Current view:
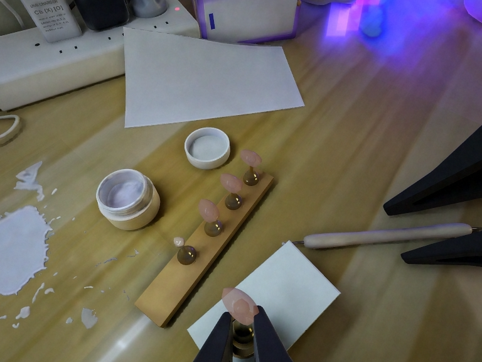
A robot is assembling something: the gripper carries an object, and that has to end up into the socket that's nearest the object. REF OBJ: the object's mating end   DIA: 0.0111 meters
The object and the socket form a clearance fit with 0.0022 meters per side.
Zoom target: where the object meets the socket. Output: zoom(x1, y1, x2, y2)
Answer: zoom(200, 262, 300, 362)
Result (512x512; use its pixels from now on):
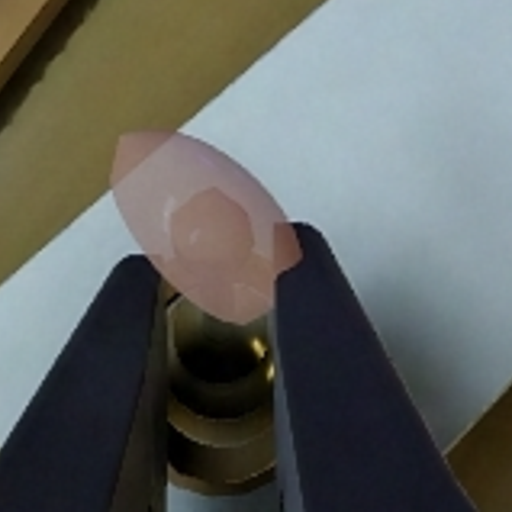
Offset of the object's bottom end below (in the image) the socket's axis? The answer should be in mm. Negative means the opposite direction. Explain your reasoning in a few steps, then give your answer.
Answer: Leading end at [223, 367], socket at [219, 366]
Gap along the axis ≈ 3.7 mm
Pushed straight in, it lands at [223, 370]
Its miss has a component of 3.7 px down in the image
Scale that way ≈ 14.51 px/mm
Offset = 3.7 / 14.51 = 0.3 mm
Answer: 0.3
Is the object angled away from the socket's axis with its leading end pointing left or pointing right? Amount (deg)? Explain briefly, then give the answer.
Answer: Leading end at [223, 367]
20 mm back along its center line: [213, 251]
If it were straight, that would be at [223, 347]
The difference has a component of 10.1 px left
At about 15.16 px/mm, that's 10.1 / 15.16 = 0.7 mm
Its top leans asin(0.7 / 20) = 2° that way, so its leading end points right
Answer: Right, 2 deg
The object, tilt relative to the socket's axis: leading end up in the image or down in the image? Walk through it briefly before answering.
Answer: Leading end at [223, 367]
20 mm back along its center line: [213, 251]
If it were straight, that would be at [223, 347]
The difference has a component of 96.9 px up in the image
At about 16.97 px/mm, that's 96.9 / 16.97 = 5.7 mm
Its top leans asin(5.7 / 20) = 17° that way, so its leading end points down in the image
Answer: Down
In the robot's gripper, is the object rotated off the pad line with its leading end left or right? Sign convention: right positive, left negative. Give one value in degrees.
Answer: 1
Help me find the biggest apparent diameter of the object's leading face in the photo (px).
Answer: 157 px
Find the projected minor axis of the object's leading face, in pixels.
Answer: 144 px
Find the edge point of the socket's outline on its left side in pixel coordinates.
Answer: [120, 366]
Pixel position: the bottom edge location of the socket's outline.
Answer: [219, 484]
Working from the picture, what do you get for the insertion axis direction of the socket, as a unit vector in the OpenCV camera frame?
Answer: [0.01, 0.54, 0.84]
